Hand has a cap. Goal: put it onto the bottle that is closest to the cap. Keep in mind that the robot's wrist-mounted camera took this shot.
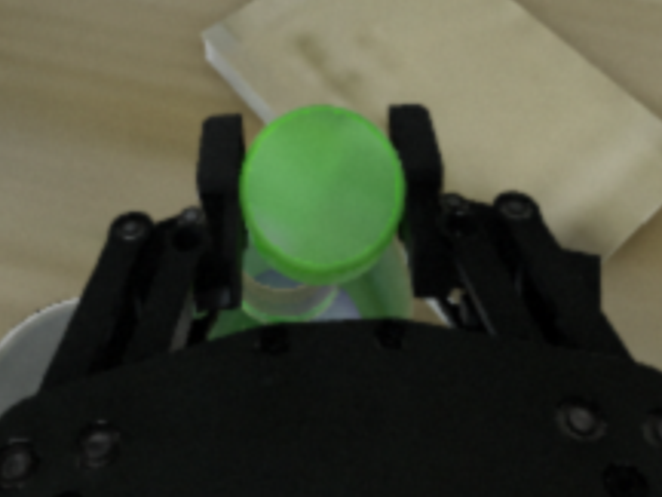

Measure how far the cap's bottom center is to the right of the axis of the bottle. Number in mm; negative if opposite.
7.8
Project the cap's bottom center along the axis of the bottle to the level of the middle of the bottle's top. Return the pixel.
x=320, y=220
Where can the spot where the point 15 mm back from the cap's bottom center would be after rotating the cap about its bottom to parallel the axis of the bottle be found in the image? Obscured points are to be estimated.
x=320, y=173
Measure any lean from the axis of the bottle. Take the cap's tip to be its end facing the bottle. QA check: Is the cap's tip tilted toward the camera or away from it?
The tip is tilted 8° away from the camera.
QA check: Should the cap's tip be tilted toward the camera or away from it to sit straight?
The tip should be tilted 8° toward the camera.
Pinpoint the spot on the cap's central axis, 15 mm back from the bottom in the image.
x=319, y=186
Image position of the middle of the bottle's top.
x=283, y=232
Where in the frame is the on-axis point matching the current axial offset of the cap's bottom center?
x=281, y=214
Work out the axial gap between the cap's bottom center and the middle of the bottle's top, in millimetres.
11.2 mm
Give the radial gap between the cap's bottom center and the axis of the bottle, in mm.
8.0 mm
